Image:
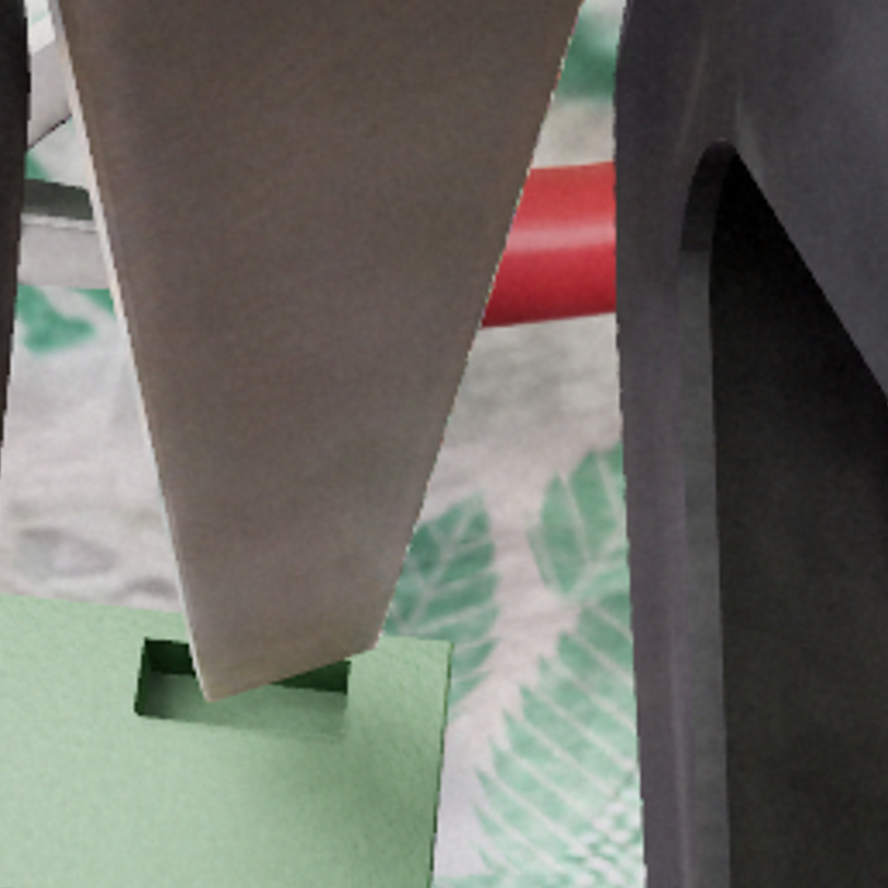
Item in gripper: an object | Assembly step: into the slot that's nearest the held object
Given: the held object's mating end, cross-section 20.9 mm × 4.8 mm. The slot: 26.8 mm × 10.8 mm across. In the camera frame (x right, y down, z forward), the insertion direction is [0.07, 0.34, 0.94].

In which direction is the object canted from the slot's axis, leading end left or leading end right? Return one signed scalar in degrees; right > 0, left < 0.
0.3

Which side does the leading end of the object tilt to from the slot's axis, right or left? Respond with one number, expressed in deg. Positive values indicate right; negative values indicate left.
0.3

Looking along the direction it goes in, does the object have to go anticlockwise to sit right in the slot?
No

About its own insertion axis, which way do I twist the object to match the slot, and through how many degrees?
Clockwise, through 24.9 degrees.

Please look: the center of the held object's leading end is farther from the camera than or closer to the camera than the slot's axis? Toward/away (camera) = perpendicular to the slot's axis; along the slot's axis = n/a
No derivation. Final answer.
closer

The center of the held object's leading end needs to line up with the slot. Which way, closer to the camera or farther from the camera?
farther

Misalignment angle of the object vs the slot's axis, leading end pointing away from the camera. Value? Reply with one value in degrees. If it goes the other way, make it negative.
7.1

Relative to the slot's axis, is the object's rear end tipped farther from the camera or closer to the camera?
closer
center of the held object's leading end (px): [286, 657]
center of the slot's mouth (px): [241, 688]
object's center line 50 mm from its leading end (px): [290, 536]
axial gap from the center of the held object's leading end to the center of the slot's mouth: 24.6 mm
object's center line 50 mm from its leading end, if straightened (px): [291, 470]
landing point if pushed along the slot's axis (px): [284, 722]
